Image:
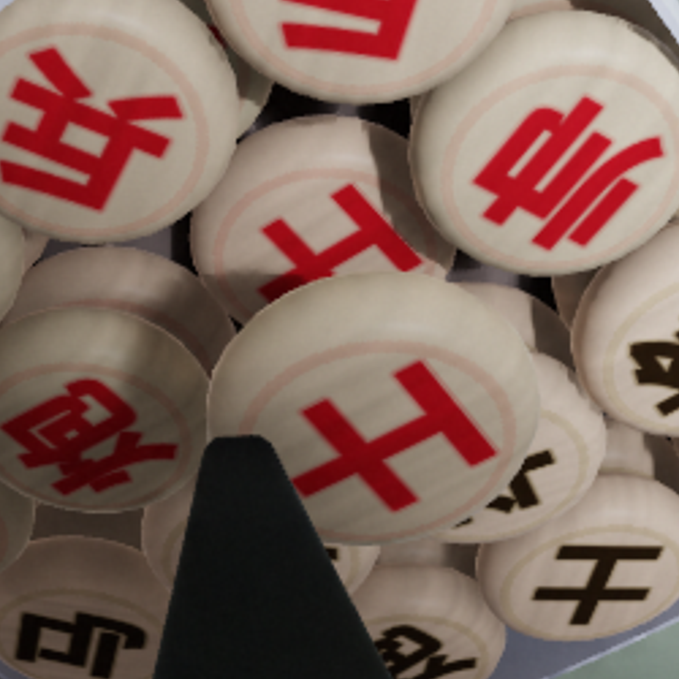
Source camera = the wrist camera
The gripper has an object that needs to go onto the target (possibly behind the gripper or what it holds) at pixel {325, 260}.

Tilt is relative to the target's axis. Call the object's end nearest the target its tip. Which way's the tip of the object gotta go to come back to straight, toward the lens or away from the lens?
Toward

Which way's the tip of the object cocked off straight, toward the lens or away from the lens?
Away

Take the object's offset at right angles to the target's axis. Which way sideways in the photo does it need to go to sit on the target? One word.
left

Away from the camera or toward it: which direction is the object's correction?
Away from the camera.

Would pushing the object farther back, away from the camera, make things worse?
No
